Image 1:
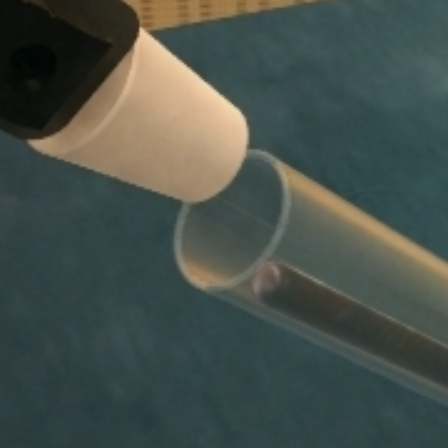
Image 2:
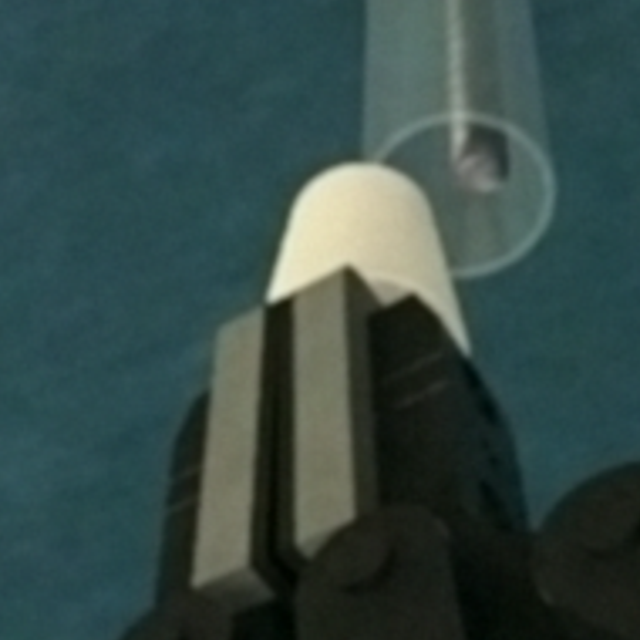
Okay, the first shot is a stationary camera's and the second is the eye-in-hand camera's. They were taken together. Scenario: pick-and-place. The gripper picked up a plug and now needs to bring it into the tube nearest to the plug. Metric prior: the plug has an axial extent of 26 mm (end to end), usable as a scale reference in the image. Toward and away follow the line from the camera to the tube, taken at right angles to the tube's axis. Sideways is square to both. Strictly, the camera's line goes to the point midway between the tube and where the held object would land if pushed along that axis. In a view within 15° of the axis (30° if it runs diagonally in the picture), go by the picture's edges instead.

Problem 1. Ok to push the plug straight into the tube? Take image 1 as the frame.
Not yet. Shift the plug 6.4 mm down in the image and 8.5 mm closer to the camera. Then guide it straight in.
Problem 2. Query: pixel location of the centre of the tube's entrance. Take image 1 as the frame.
[229, 218]
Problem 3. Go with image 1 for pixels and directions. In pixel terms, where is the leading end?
[209, 154]
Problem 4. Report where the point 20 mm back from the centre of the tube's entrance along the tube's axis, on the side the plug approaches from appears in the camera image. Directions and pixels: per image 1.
[126, 162]
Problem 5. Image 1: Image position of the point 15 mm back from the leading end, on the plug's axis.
[134, 112]
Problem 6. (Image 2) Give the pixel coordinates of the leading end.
[361, 222]
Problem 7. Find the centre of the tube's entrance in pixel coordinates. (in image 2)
[457, 200]
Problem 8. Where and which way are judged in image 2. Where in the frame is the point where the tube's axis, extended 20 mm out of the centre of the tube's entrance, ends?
[464, 305]
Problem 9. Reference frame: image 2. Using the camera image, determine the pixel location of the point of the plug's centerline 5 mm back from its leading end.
[361, 247]
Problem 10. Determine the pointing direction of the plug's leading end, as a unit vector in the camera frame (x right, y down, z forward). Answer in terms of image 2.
[0.04, -0.64, 0.76]
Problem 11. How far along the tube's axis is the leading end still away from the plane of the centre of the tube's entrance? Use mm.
1.7 mm
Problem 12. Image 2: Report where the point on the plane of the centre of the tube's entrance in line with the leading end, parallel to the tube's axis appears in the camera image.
[361, 214]
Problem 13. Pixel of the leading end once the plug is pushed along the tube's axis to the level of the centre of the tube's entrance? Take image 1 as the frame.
[217, 159]
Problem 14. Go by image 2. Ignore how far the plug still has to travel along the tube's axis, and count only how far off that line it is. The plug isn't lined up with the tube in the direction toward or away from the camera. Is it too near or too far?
Too far
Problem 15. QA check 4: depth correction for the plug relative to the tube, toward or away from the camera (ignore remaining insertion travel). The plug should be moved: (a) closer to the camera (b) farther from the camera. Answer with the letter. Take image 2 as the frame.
a
